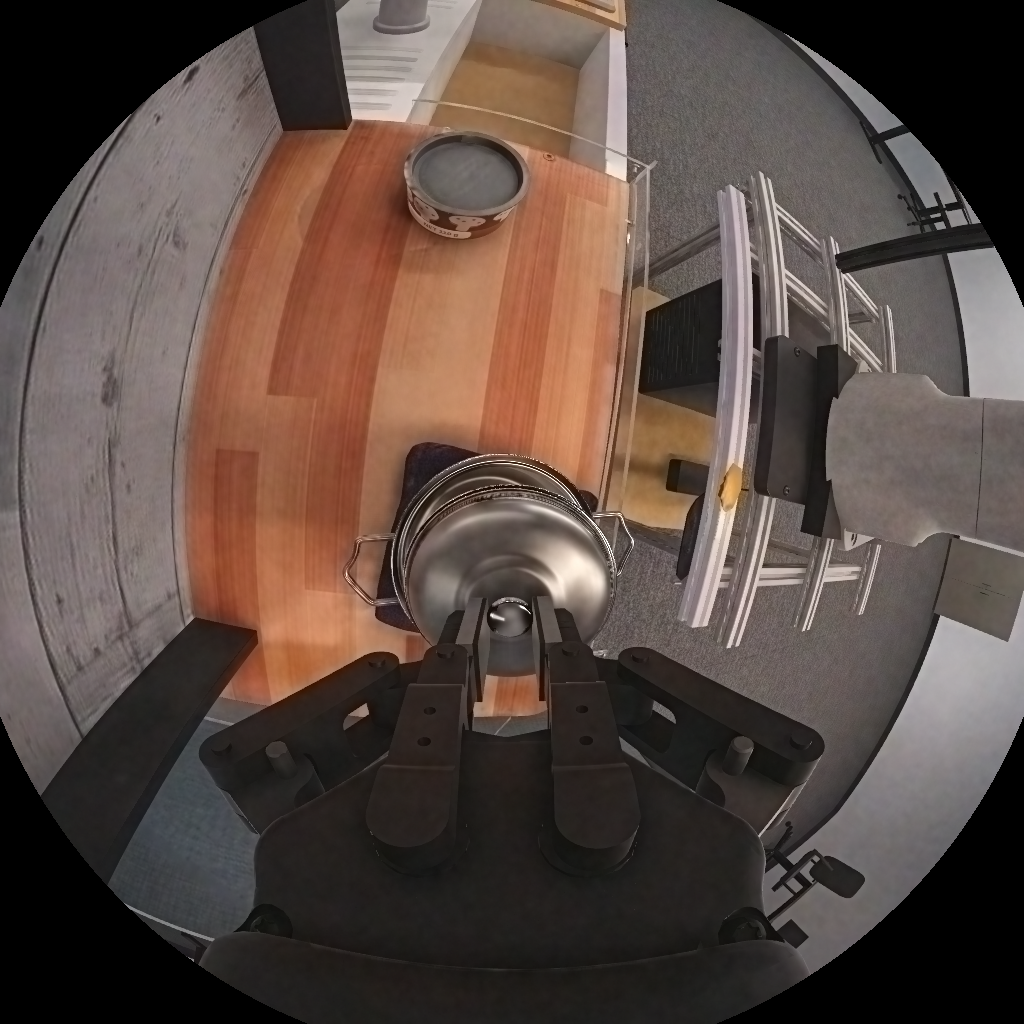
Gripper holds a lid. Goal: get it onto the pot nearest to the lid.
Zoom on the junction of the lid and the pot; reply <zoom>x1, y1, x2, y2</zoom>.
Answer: <zoom>380, 330, 790, 740</zoom>
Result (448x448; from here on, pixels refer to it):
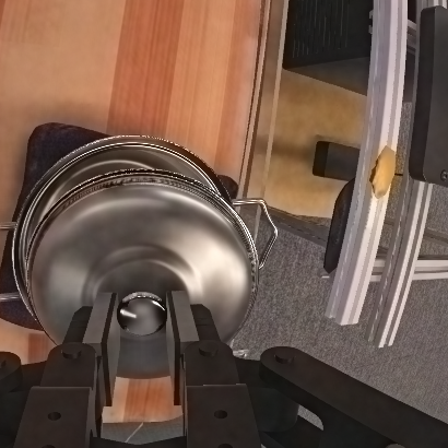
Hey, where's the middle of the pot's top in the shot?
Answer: [131, 253]
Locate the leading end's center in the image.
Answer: [141, 286]
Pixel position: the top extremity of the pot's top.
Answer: [130, 137]
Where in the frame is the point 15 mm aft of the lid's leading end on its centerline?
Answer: [141, 305]
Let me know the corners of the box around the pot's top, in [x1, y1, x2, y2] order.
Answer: [15, 139, 233, 351]
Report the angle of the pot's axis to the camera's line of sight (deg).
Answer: 22
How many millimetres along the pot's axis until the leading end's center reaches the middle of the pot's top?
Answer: 18.4 mm
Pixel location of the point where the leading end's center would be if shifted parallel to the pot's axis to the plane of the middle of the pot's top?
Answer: [130, 270]
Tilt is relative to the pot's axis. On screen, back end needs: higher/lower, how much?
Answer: Higher, 5°
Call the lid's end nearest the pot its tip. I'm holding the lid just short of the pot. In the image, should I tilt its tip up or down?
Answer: Down
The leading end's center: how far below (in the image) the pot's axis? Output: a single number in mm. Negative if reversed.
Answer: 7.1
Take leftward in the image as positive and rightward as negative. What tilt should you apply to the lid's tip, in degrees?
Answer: 15°
